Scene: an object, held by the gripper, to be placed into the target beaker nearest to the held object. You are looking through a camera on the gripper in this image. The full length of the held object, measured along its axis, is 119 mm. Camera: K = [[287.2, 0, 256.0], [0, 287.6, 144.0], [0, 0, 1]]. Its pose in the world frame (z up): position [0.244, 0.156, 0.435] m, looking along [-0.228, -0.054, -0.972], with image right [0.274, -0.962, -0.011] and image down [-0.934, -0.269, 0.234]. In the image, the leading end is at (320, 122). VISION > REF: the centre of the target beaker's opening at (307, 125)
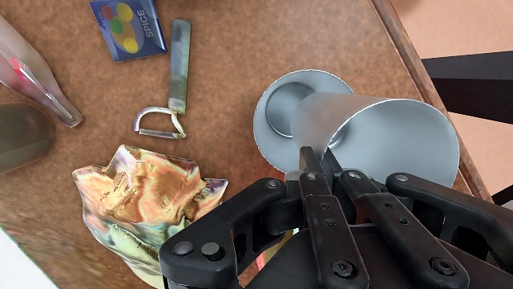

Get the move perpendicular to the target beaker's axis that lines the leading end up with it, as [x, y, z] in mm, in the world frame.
[-9.0, 5.0, 0.0]

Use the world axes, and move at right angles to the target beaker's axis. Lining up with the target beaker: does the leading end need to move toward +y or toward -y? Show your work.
Move to the right ≈ -7.2 mm, along [0.27, -0.96, 0.00]
Move toward the bottom of the picture ≈ 7.3 mm, along [-0.96, -0.27, 0.00]
y: -7.2 × -0.96 + 7.3 × -0.27 = 4.9 mm
Final answer: +y

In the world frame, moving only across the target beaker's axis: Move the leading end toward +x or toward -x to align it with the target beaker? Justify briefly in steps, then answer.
Move to the right ≈ -7.2 mm, along [0.27, -0.96, 0.00]
Move toward the bottom of the picture ≈ 7.3 mm, along [-0.96, -0.27, 0.00]
x: -7.2 × 0.27 + 7.3 × -0.96 = -9.0 mm
Final answer: -x

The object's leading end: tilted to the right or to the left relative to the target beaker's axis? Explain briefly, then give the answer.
Leading end at (320, 122)
50 mm back along its center line: (340, 137)
If it were straight, that would be at (333, 133)
The difference has a component of 7.6 px to the right
At about 1.31 px/mm, that's 7.6 / 1.31 = 5.8 mm
Its back end leans asin(5.8 / 50) = 7° that way, so its leading end points to the left
Final answer: Left

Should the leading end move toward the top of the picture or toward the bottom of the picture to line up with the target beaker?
Down

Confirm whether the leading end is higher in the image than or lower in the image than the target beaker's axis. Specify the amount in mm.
Higher, 7.3 mm

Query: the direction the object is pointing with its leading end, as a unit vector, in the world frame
[0.03, 0.13, -0.99]

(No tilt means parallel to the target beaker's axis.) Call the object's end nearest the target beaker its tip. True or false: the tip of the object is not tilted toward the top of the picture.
False

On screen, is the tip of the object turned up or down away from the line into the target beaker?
up

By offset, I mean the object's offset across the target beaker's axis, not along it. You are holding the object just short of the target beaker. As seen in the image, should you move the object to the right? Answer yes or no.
No
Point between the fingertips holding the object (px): (313, 160)
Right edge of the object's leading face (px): (348, 122)
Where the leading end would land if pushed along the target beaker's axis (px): (314, 118)
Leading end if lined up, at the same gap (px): (311, 130)
